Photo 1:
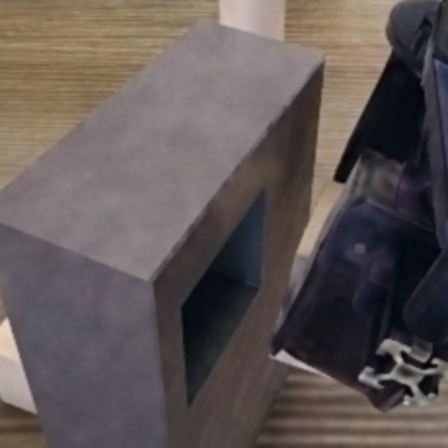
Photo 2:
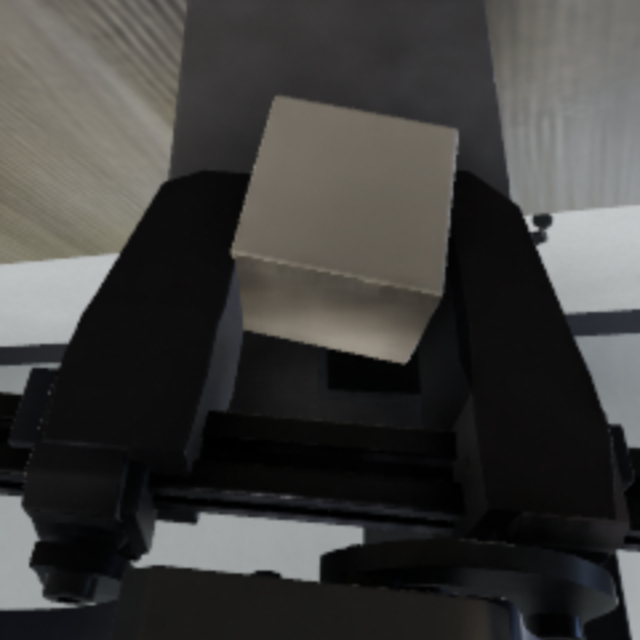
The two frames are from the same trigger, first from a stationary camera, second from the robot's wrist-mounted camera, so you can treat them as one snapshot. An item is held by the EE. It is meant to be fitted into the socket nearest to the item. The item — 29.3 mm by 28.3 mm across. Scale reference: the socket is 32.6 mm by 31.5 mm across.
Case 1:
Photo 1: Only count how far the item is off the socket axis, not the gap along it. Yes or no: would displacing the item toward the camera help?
Yes
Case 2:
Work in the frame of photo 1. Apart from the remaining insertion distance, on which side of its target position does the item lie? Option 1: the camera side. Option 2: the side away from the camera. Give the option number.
2
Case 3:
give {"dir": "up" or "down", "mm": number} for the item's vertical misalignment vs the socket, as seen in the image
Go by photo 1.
{"dir": "up", "mm": 11.2}
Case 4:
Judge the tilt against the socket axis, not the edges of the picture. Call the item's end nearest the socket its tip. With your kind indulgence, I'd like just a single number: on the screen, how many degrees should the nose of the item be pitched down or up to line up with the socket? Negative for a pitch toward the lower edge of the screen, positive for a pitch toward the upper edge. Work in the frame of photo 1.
+2°
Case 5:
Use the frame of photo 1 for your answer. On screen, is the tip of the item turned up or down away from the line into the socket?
down
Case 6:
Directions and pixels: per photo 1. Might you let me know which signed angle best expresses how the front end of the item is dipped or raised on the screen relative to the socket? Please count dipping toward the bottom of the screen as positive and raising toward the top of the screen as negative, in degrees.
+2°
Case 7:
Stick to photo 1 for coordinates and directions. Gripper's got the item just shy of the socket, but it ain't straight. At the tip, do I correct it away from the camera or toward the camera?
Away
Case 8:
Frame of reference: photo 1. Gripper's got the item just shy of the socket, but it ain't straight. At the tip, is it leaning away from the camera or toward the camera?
Toward
